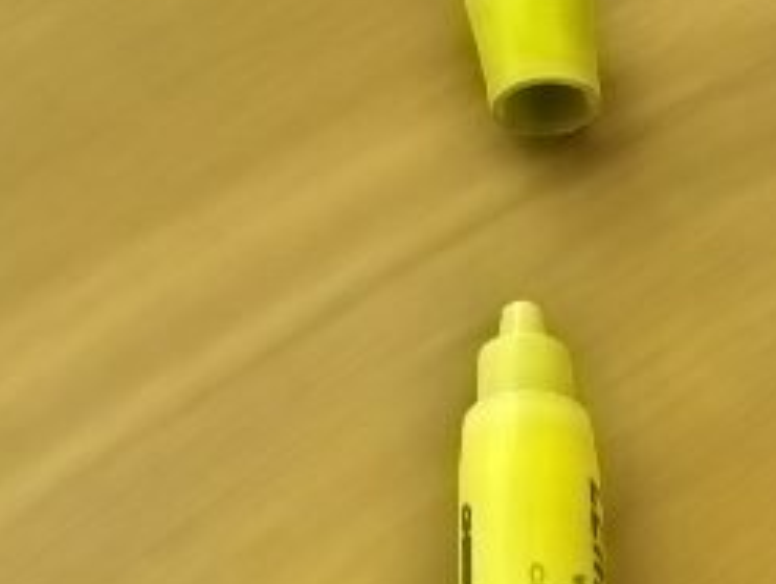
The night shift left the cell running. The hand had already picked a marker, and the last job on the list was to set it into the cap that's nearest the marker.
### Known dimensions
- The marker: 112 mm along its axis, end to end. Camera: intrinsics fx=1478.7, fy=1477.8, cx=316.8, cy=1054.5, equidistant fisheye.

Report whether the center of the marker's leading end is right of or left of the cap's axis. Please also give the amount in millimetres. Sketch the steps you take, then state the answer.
Leading end at (521, 300), cap at (546, 107)
Gap along the axis ≈ 34.1 mm
Pushed straight in, it lands at (494, 96)
Its miss has a component of 49.2 px left
Scale that way ≈ 7.12 px/mm
Offset = 49.2 / 7.12 = 6.9 mm
=> left, 6.9 mm
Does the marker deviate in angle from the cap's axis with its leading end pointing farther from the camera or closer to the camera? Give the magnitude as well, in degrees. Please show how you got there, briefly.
If it were straight, the marker would be seen about 63° from end-on
It's seen about 55° from end-on
Its back end leans 63 - 55 = 8° closer to the camera, so its leading end points farther from the camera
=> farther, 8°
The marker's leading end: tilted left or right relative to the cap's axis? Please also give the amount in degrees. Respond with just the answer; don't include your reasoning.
right, 3°
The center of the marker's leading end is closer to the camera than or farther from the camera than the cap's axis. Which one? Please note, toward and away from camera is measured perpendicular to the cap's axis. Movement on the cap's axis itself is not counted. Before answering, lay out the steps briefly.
Leading end at (521, 300), cap at (546, 107)
Gap along the axis ≈ 34.1 mm
Pushed straight in, it lands at (494, 96)
Its miss has a component of 16.7 px closer to the camera
Scale that way ≈ 3.81 px/mm
Offset = 16.7 / 3.81 = 4.4 mm
=> closer
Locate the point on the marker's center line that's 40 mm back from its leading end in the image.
(532, 568)
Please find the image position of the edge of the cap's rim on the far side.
(548, 131)
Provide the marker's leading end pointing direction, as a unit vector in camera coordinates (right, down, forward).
[0.02, -1.00, 0.10]
